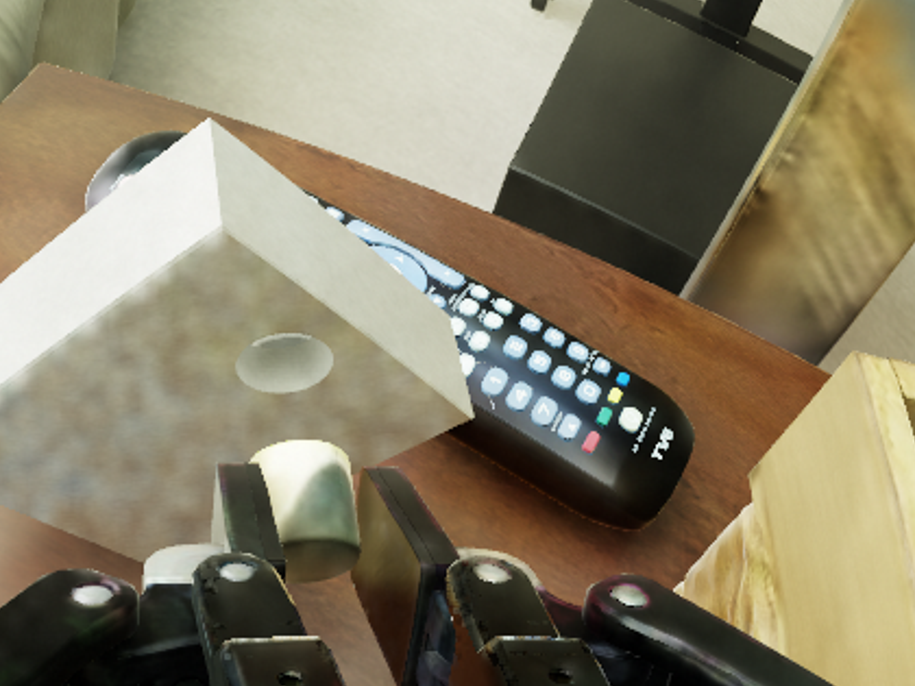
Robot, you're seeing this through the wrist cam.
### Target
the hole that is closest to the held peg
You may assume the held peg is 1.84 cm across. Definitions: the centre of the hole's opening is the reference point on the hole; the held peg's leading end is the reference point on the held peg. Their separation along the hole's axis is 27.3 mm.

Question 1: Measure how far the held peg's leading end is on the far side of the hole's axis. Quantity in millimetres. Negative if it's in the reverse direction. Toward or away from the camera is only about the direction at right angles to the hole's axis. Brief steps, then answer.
Leading end at (297, 463), hole at (284, 364)
Gap along the axis ≈ 27.3 mm
Pushed straight in, it lands at (282, 343)
Its miss has a component of 20.9 px to the near side
Scale that way ≈ 3.13 px/mm
Offset = 20.9 / 3.13 = 6.7 mm
Final answer: -6.7
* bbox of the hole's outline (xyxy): [235, 333, 333, 392]
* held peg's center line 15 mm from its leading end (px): (305, 539)
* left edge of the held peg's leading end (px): (245, 469)
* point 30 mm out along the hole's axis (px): (300, 495)
